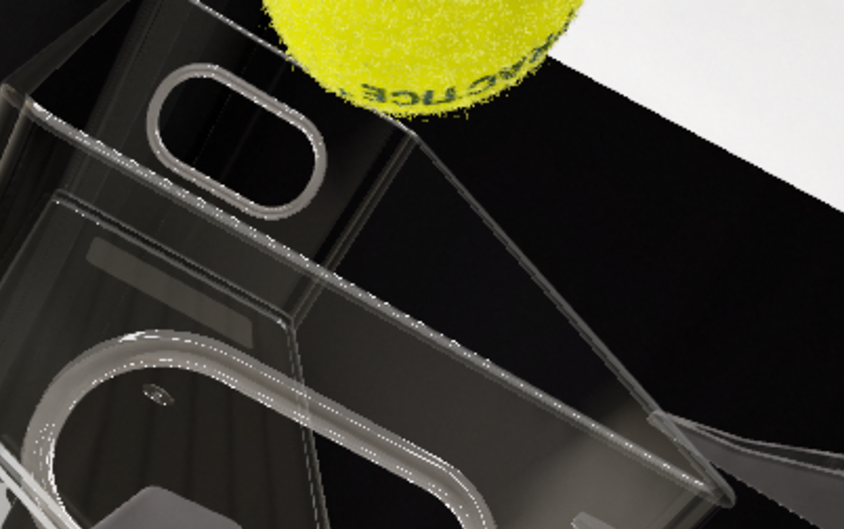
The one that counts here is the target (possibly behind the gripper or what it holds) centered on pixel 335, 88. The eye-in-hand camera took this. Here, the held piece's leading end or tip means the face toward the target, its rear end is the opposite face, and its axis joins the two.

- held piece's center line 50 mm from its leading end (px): [199, 323]
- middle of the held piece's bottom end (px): [317, 121]

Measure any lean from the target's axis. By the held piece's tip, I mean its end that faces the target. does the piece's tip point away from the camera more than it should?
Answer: no

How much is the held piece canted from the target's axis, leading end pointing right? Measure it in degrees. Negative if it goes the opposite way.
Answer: 0.4

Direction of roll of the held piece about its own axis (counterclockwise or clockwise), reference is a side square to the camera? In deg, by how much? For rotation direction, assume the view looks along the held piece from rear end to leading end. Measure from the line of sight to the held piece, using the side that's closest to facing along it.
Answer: clockwise, 8.6 deg
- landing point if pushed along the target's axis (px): [336, 88]
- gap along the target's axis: 7.4 mm
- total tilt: 3.1 deg
